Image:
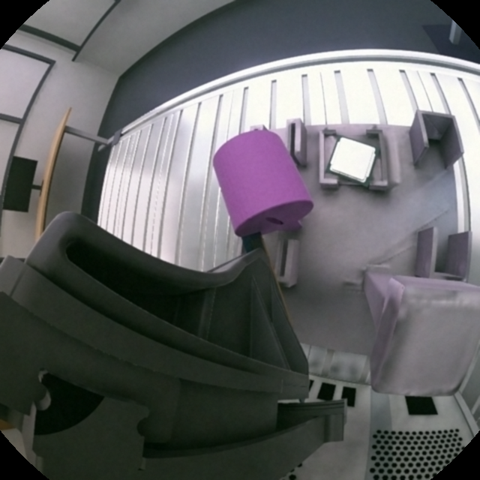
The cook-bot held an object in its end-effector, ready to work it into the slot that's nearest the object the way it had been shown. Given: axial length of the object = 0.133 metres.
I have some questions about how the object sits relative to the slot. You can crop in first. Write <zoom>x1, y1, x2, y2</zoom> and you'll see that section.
<zoom>180, 160, 290, 270</zoom>
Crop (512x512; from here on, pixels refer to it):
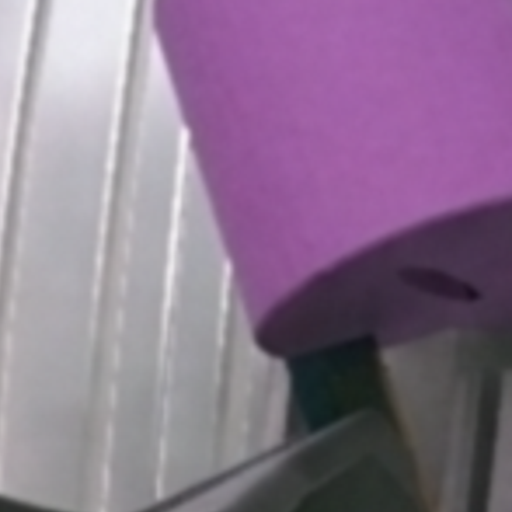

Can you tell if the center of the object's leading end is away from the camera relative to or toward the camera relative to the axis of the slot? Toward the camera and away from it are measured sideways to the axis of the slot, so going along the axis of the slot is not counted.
toward

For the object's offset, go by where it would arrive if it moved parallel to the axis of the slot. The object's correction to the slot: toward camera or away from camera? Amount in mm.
Away from camera, 5.1 mm.

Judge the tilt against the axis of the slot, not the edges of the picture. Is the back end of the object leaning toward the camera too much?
No

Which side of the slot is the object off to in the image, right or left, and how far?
Left, 17.1 mm

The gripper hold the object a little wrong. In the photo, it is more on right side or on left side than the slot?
Left side

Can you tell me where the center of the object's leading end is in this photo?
(332, 344)

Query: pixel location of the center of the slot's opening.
(442, 285)

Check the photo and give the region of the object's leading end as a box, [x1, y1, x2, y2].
[283, 332, 373, 359]

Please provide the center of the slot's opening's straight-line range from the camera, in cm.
13.9 cm

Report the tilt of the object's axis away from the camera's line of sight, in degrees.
89

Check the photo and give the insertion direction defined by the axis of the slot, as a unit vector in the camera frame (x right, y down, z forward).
[-0.30, -0.92, 0.24]

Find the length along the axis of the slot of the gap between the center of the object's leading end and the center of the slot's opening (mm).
3.9

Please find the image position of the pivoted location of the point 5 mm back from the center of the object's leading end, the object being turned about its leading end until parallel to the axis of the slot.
(344, 379)

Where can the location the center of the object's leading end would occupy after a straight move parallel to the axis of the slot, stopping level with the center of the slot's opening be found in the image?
(323, 318)
